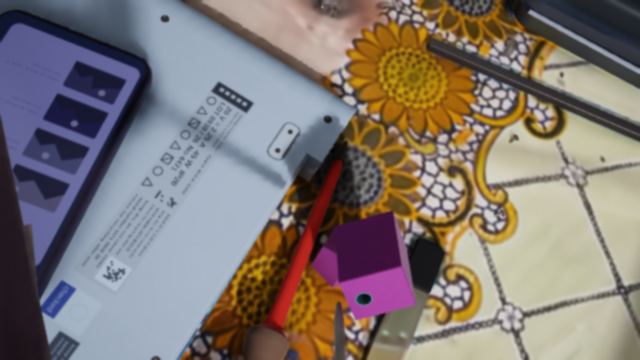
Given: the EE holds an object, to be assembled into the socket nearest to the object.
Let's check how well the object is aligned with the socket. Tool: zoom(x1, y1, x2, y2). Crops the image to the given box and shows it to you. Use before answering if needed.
zoom(270, 250, 380, 360)
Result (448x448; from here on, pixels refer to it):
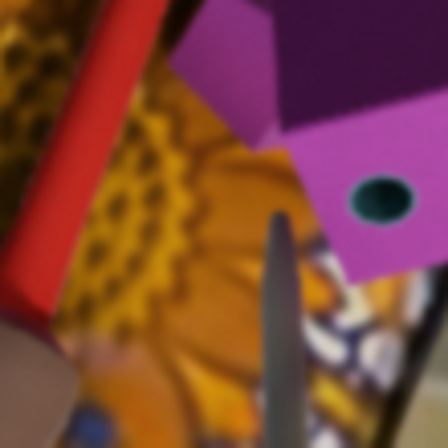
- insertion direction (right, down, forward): [-0.02, -0.57, 0.82]
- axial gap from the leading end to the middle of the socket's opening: 1.0 mm
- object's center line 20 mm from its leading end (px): x=283, y=342
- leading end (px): x=279, y=213

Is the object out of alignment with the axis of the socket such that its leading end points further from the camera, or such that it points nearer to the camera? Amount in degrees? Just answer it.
further, 10°

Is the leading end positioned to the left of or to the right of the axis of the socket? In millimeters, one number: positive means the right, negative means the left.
-9.8
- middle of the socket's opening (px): x=382, y=200
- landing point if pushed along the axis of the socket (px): x=279, y=205
